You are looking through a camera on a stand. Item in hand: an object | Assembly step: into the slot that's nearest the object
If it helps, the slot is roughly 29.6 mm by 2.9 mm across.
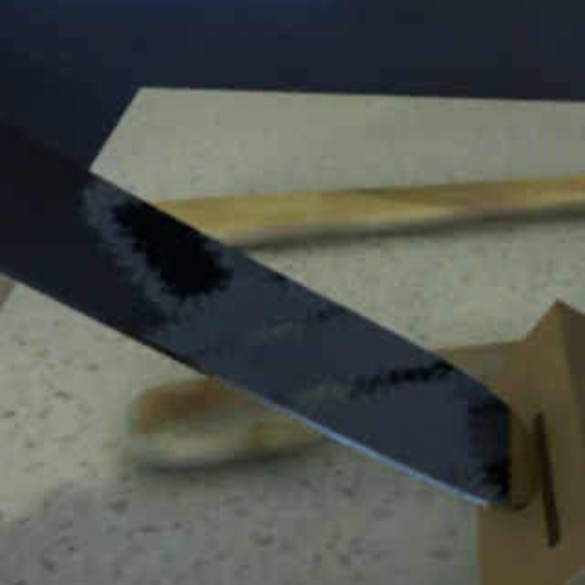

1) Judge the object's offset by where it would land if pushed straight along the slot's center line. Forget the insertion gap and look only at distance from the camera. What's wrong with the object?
Too far from the camera.
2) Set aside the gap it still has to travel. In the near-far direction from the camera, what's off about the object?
It's too far from the camera.
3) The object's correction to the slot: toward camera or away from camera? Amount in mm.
Toward camera, 1.7 mm.
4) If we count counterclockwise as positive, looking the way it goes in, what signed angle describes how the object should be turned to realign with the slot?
3°
